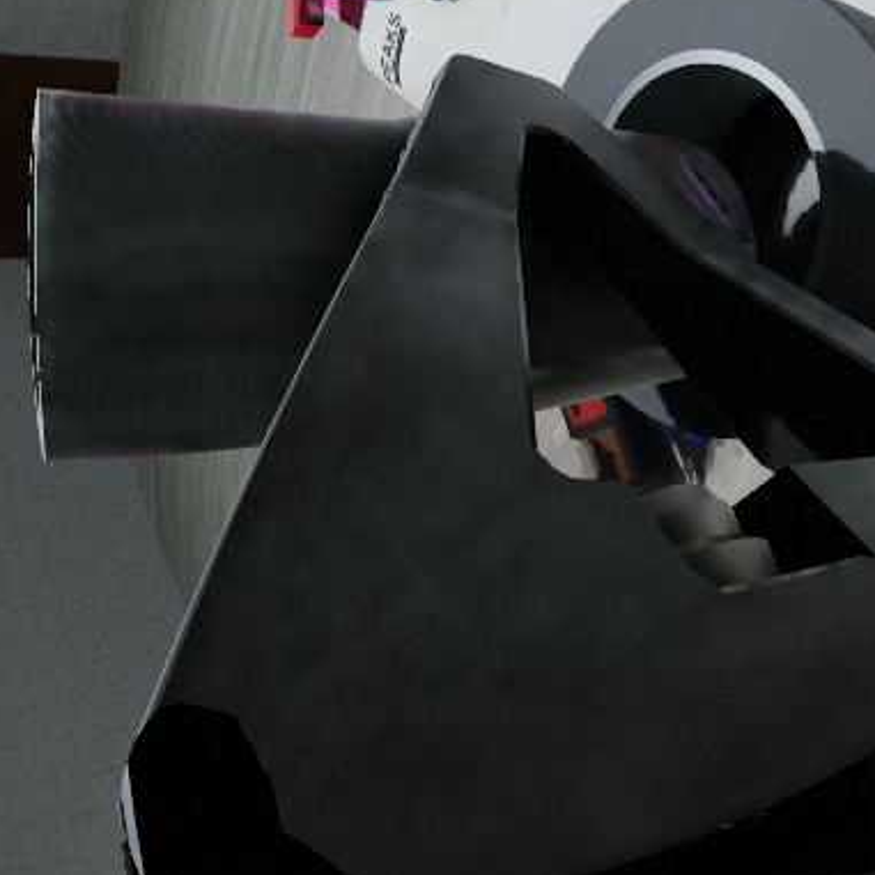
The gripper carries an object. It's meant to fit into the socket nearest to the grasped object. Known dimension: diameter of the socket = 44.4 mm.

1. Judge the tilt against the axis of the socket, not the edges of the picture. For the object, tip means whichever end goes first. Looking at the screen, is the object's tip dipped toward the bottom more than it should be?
Yes

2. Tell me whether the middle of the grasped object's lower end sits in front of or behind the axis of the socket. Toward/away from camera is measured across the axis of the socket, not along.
behind

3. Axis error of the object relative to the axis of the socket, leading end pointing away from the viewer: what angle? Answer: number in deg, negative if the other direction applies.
-1
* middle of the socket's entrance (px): (696, 204)
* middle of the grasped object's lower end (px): (657, 258)
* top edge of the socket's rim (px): (681, 65)
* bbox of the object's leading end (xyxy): [574, 136, 757, 378]
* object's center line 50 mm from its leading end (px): (374, 272)
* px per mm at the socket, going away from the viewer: 5.1
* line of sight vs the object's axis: 40°
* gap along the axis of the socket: 3 mm
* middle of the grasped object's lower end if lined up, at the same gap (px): (686, 204)
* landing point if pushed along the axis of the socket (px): (666, 256)
